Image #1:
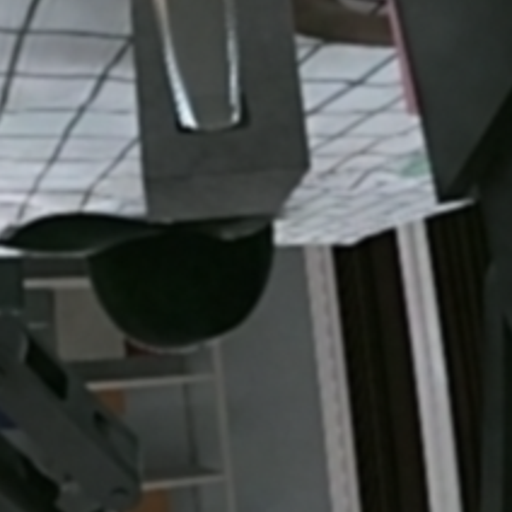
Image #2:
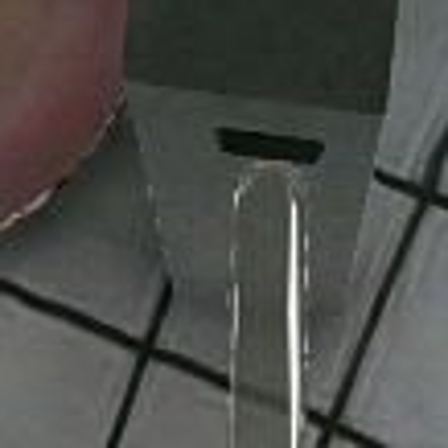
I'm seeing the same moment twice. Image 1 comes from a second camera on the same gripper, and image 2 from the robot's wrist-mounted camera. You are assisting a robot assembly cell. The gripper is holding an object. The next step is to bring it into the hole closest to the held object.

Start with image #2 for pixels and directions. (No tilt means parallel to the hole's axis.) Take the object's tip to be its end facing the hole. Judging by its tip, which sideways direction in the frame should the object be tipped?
Right

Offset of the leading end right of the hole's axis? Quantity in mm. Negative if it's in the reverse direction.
+0.5

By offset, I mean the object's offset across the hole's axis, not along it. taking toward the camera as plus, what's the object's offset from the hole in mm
+3.1 mm

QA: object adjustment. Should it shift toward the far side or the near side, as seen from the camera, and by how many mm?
Far side, 3.1 mm

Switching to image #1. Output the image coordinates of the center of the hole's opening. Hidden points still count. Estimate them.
[212, 112]

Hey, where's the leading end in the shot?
[211, 123]

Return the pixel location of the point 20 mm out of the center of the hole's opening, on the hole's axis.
[218, 79]

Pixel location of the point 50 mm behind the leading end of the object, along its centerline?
[198, 21]

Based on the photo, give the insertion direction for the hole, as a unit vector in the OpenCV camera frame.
[-0.05, 0.34, 0.94]

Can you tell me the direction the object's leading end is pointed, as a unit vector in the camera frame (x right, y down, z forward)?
[0.03, 0.34, 0.94]

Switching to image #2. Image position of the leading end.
[271, 163]

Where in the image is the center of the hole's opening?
[268, 146]

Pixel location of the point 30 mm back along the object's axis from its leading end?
[267, 401]

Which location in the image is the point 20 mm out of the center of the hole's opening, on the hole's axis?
[254, 301]

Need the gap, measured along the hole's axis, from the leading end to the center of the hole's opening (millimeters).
3.4 mm

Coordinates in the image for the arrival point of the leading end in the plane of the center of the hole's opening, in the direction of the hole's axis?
[273, 136]

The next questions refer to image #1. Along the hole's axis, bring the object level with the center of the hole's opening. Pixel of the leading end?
[210, 127]
